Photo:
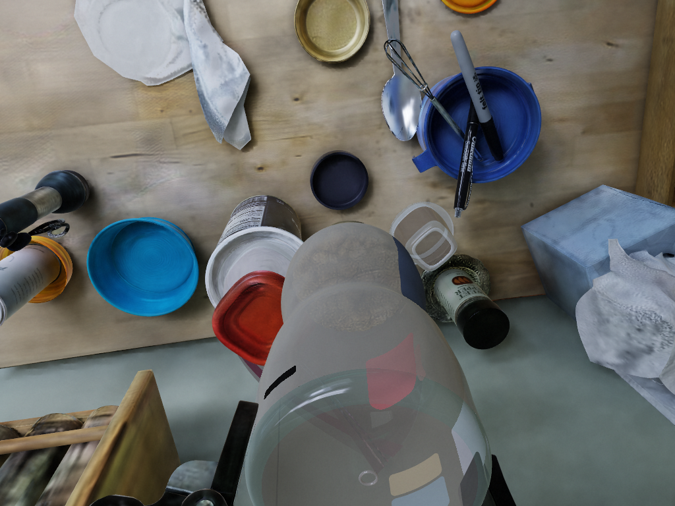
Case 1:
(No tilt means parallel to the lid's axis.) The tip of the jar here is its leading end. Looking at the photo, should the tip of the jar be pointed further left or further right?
It should be pointed further left.

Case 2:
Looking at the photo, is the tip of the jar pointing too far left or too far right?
It's pointing too far right.

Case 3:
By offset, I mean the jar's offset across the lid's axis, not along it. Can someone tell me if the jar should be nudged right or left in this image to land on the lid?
It should be nudged right.

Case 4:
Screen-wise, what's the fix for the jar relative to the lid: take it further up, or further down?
Take it further up on the screen.
